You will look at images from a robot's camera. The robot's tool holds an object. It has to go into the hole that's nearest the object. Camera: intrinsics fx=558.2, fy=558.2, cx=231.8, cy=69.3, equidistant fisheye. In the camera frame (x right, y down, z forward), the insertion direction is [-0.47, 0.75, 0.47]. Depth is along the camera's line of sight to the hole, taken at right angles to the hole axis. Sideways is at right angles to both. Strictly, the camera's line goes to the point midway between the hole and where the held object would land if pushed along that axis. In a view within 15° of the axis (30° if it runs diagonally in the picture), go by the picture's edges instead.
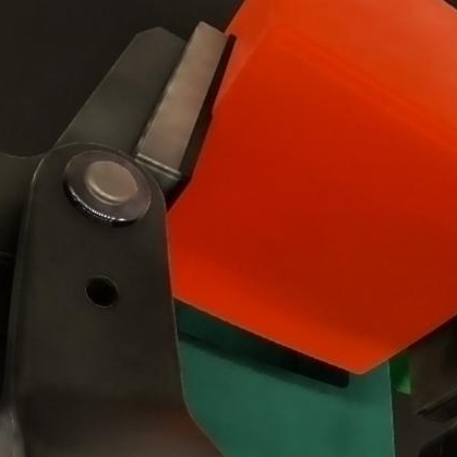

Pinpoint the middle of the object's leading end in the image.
(263,227)

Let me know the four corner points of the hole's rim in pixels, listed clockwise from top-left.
(173,139), (343,223), (349,390), (115,302)

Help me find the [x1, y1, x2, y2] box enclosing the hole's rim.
[115, 139, 349, 390]

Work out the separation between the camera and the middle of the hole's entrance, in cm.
12.4 cm

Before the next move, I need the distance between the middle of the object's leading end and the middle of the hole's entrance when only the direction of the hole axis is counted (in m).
0.0136 m

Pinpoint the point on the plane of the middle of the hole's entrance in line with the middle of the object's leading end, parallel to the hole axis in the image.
(230,265)

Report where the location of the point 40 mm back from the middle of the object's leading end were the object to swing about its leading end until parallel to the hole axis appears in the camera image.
(388,73)

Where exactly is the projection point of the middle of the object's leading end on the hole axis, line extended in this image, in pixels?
(285,220)

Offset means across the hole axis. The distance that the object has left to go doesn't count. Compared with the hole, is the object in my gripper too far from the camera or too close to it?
It's too close to the camera.

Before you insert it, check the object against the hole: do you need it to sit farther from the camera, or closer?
Farther

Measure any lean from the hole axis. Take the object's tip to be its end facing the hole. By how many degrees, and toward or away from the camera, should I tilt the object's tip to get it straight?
3 degrees, toward the camera.

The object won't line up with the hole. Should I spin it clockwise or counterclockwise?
Spin it 2° counterclockwise.

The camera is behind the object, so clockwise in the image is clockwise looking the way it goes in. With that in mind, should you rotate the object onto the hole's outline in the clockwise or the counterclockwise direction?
Rotate it in the counterclockwise direction.
